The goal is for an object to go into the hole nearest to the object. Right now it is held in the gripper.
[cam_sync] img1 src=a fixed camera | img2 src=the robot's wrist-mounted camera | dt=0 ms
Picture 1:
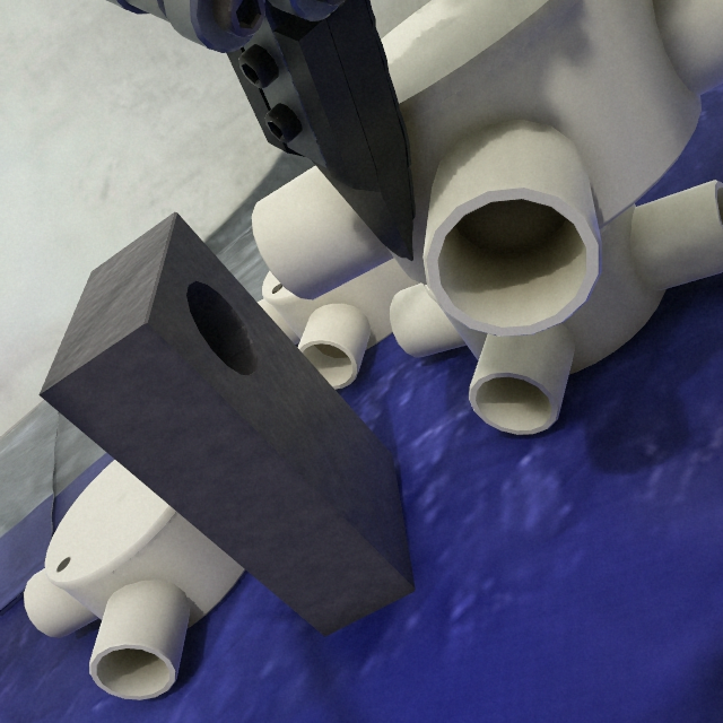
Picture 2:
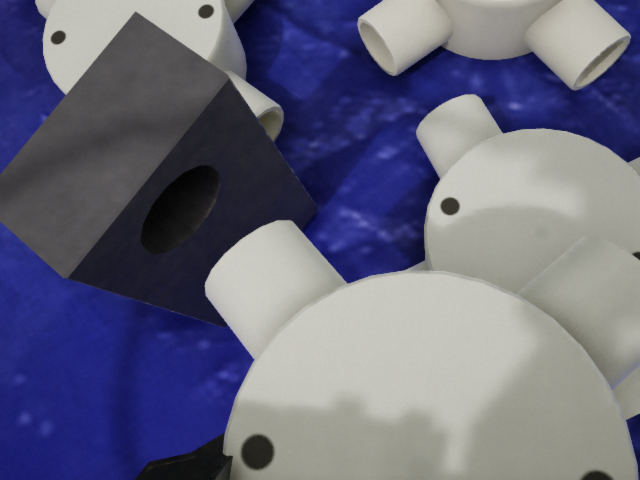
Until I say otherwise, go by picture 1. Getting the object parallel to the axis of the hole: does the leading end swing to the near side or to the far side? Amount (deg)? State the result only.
11° to the near side

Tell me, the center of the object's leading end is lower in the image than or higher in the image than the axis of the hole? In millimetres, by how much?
6.7 mm higher

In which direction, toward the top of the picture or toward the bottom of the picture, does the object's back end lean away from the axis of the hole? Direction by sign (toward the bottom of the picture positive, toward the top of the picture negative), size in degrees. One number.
4

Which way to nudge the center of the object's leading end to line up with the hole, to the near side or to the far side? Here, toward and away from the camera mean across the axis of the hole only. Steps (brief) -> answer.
Picture 1: leading end at (287, 250), hole at (223, 328)
Picture 2: leading end at (250, 258), hole at (182, 210)
Let g be the gap along the axis, d the offset away from picture 1's camera, and s the offset downward in picture 1
s ≈ -6.7 mm
In picture 1 it looks 21.2 mm out along the axis: 0.93 g + 0.37 d + 0.01 s = 21.2
In picture 2 it looks -1.1 mm across the axis (down is positive): -0.93 d + 0.36 s = -1.1
Solving: g = 23.4 mm, d = -1.4 mm
Answer: Far side
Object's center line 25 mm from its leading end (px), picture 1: (379, 197)
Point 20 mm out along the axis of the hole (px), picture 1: (292, 283)
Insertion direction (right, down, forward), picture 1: [-0.83, 0.50, 0.26]
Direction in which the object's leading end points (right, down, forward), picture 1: [-0.82, 0.39, 0.43]
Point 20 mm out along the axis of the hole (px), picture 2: (244, 259)
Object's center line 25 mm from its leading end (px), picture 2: (322, 346)
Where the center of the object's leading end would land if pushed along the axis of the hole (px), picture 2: (174, 198)
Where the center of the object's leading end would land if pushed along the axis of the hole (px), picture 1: (204, 305)
